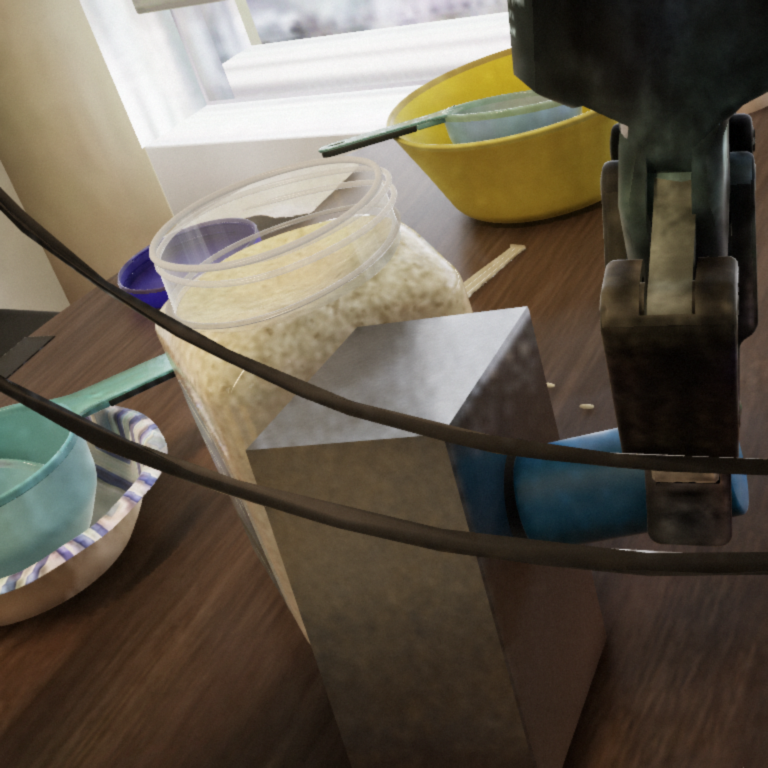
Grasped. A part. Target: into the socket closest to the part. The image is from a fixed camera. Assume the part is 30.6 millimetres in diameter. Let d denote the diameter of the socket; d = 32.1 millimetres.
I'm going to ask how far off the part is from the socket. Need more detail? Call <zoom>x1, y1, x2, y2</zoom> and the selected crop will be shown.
<zoom>480, 380, 710, 610</zoom>
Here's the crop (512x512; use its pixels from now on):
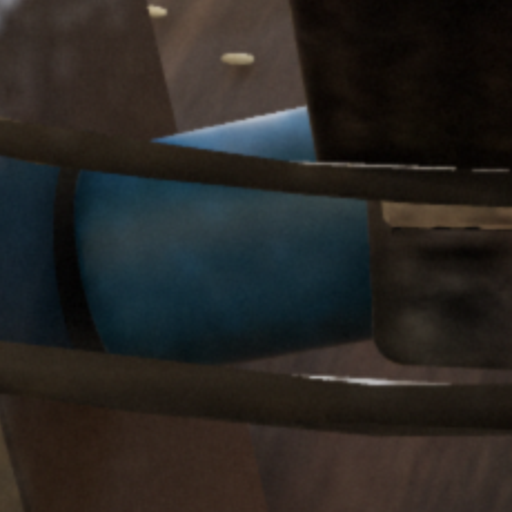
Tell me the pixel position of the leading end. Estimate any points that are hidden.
[114, 268]
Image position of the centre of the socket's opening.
[95, 252]
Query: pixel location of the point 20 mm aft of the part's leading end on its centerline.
[261, 239]
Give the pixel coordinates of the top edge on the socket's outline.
[87, 129]
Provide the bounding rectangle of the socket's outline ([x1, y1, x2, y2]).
[53, 129, 135, 375]
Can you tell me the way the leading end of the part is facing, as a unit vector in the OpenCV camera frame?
[-0.89, 0.22, 0.39]
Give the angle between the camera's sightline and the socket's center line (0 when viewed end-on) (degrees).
71
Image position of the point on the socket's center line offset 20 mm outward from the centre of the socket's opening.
[243, 243]
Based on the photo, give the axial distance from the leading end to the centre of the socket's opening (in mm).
2.4
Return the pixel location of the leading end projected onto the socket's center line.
[112, 251]
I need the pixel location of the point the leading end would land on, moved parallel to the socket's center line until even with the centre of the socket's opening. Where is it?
[97, 269]
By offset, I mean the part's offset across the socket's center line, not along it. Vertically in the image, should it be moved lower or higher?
Higher
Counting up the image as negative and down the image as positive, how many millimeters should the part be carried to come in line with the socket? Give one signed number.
-2.1 mm
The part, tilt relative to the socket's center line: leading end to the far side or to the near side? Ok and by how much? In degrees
1 degree to the near side
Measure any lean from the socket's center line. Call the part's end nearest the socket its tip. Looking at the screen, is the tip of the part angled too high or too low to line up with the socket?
Too low
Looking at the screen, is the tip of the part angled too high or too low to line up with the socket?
Too low
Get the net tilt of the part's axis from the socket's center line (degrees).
7
